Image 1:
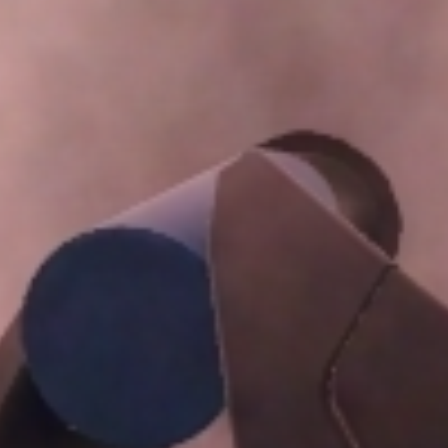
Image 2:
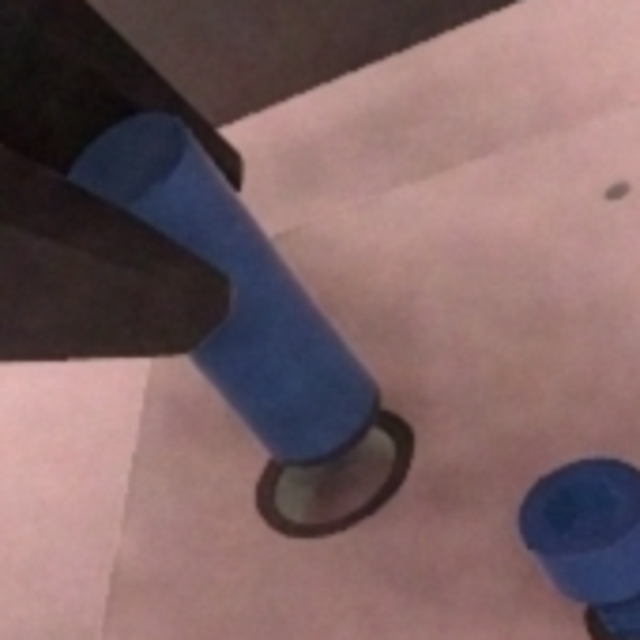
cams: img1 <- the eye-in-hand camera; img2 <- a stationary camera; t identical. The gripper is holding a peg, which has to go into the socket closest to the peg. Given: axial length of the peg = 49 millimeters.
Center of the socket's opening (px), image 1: [308, 226]
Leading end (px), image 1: [268, 223]
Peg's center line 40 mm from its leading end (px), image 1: [162, 310]
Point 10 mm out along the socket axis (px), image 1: [286, 246]
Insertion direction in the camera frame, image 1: [0.26, -0.17, 0.95]
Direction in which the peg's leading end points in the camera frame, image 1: [0.20, -0.13, 0.97]
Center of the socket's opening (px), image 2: [331, 472]
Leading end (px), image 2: [323, 418]
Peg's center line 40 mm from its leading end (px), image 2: [164, 218]
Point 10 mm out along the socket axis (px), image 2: [297, 424]
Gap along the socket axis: 9 mm
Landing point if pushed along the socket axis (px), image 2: [354, 462]
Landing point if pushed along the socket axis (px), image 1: [288, 207]

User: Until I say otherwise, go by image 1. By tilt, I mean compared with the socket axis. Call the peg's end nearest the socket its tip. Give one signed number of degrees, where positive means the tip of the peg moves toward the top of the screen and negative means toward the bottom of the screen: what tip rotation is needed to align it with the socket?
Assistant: 3

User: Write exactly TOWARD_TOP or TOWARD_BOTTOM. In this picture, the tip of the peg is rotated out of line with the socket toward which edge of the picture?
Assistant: TOWARD_BOTTOM

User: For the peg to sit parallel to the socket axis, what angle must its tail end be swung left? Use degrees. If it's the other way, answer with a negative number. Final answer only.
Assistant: 4

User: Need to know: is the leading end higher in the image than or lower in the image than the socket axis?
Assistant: Higher

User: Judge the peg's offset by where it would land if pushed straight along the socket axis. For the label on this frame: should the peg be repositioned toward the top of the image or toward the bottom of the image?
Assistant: Bottom

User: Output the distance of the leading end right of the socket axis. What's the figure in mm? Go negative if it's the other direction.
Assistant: -2

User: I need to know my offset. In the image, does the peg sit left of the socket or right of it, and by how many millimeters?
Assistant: Left of it, 2 mm
